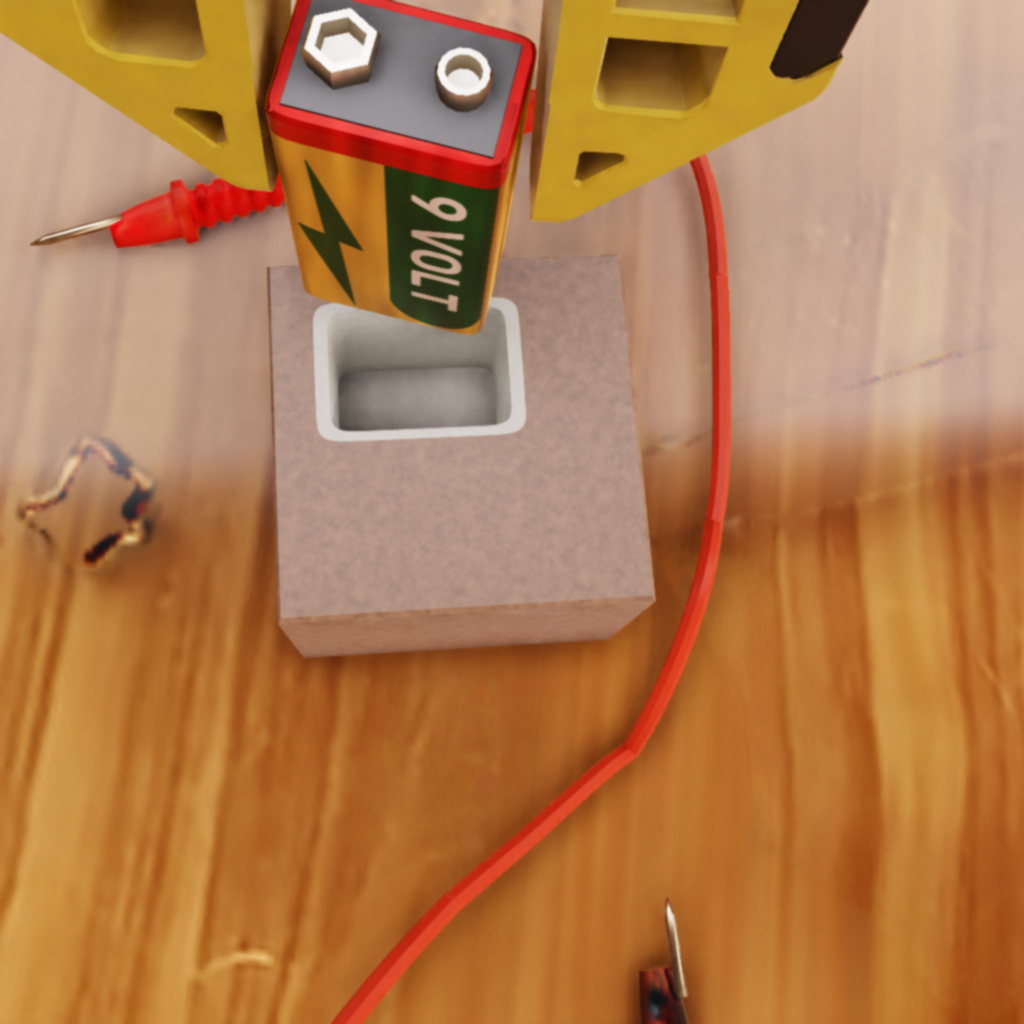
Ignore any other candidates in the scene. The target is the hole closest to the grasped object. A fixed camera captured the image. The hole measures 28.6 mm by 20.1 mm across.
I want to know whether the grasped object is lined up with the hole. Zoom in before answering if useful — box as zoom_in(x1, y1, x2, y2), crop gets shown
zoom_in(40, 0, 660, 620)
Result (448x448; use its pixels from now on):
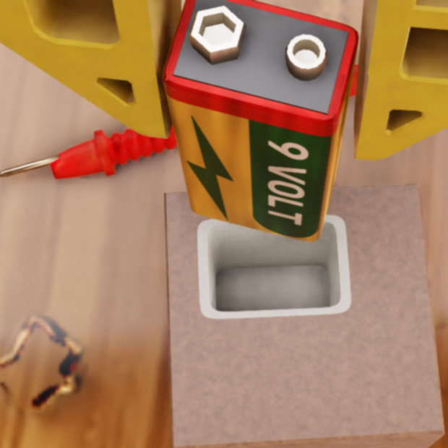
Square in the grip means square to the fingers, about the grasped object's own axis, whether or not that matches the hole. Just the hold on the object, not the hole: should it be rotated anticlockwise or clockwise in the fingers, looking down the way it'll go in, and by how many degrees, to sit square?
Anticlockwise, 10°
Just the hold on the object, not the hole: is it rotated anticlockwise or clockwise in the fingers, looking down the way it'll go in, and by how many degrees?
Clockwise, 10°
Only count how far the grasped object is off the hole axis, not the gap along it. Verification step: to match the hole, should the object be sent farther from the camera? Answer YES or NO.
NO
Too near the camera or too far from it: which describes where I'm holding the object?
Too far from it.
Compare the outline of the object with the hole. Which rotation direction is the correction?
Counterclockwise
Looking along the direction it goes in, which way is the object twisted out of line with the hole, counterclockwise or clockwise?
It's twisted 17° clockwise out of line.
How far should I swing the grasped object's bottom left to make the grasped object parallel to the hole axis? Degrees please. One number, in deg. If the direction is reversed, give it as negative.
0
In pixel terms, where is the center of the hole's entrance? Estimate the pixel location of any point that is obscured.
(274, 265)
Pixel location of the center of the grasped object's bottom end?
(263, 190)
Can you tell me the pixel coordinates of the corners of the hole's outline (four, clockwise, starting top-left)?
(206, 225), (335, 220), (342, 306), (210, 312)
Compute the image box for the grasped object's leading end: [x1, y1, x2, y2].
[187, 136, 338, 246]
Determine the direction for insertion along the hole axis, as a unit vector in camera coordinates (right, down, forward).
[-0.08, 0.22, 0.97]
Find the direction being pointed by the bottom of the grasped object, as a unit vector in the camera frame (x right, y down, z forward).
[-0.08, 0.21, 0.97]
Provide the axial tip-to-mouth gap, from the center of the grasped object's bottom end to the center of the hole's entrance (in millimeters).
33 mm
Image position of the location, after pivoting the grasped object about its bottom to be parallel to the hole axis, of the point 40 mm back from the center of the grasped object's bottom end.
(262, 71)
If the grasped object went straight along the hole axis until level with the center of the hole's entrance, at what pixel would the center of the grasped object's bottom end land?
(264, 253)
